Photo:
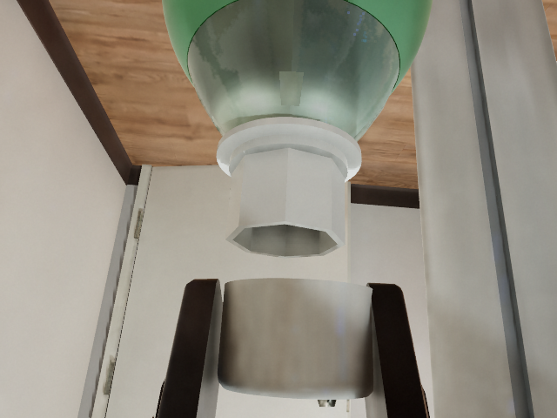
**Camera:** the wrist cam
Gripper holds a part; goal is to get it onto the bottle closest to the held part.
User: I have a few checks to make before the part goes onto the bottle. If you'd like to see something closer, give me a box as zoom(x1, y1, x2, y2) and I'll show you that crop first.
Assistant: zoom(150, 168, 400, 418)
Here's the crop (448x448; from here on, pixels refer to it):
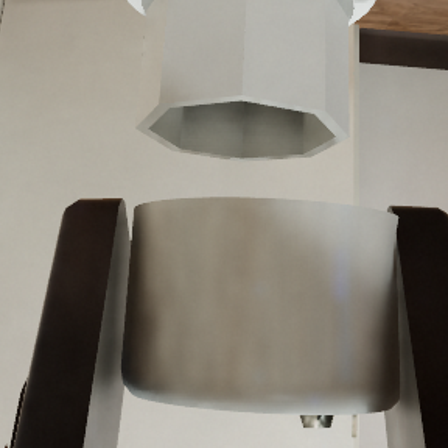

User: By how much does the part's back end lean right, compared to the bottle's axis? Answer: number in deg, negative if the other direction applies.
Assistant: +1

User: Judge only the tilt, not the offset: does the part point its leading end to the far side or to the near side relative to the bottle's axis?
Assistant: near side

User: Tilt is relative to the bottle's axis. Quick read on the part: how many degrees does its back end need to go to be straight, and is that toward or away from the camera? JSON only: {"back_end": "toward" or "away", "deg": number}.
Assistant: {"back_end": "toward", "deg": 5}

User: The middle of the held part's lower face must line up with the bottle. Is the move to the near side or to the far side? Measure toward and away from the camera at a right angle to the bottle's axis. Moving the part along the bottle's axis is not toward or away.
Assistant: near side

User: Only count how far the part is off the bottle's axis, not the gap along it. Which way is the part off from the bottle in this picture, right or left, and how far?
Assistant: Right, 3.2 mm

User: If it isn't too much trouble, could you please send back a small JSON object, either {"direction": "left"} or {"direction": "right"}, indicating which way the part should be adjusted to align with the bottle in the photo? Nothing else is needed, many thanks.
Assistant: {"direction": "left"}
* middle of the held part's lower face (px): [266, 217]
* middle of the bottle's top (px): [242, 133]
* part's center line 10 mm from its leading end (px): [263, 309]
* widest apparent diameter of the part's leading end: 268 px
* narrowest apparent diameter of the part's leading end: 33 px
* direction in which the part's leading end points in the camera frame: [0.05, -0.95, 0.29]
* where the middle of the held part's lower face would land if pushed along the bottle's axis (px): [269, 140]
